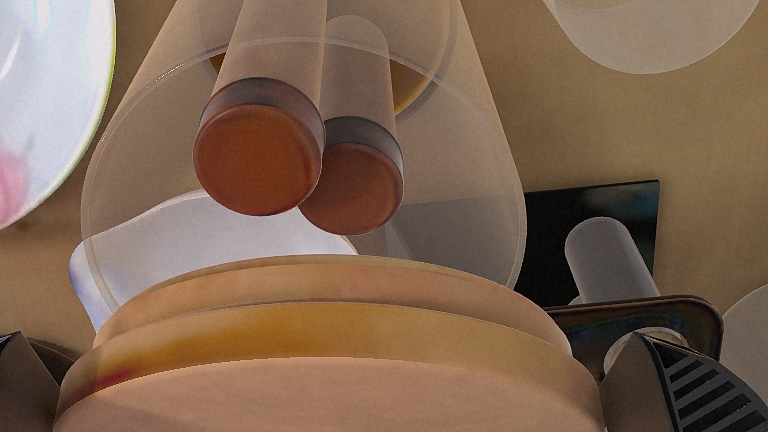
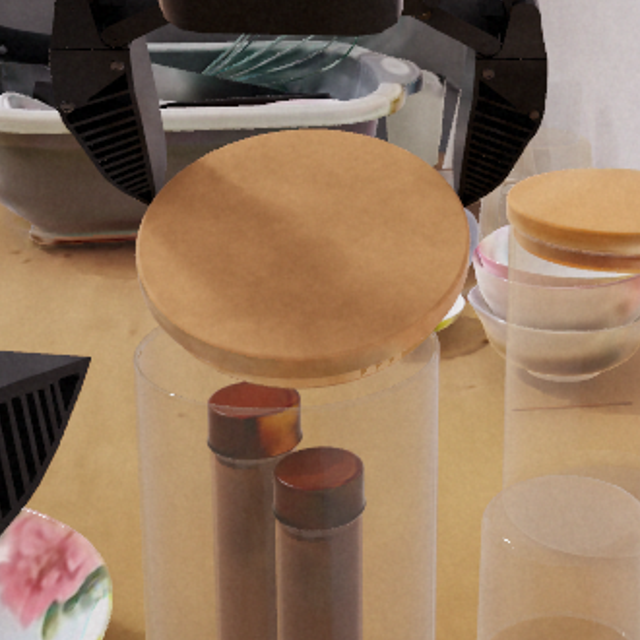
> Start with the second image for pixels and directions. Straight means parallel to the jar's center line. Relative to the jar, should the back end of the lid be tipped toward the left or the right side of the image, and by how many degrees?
Toward the right side, 1.8 degrees
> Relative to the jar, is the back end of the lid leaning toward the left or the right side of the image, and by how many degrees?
Toward the left side, 1.8 degrees
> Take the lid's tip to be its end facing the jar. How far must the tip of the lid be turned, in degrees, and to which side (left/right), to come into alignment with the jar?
1.8 degrees, left
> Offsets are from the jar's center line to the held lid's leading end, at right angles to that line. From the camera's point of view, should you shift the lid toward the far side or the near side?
The far side
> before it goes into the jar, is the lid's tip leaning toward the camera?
no
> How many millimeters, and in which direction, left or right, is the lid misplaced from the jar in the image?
6.4 mm, right
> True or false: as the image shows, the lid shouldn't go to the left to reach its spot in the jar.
False
